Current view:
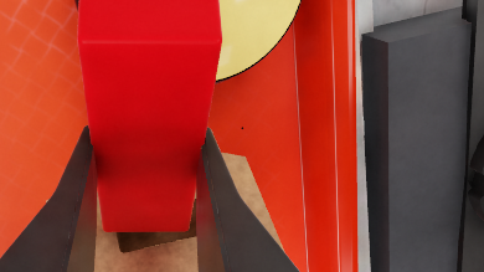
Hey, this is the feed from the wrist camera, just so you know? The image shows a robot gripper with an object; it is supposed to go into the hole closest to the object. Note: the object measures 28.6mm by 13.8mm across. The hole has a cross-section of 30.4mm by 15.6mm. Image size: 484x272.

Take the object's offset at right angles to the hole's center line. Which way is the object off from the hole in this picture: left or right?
left
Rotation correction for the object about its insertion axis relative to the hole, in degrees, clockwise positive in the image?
-12
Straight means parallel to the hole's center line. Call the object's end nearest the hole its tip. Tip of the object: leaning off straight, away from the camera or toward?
Away
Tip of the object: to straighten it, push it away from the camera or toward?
Toward
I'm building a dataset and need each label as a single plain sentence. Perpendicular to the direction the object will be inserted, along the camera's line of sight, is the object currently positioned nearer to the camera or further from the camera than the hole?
It is positioned further from the camera.
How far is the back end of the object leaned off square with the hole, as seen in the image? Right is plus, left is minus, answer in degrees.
4°
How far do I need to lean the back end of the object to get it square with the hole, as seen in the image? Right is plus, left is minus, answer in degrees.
-4°
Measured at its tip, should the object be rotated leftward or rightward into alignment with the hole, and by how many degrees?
Rightward, 4°
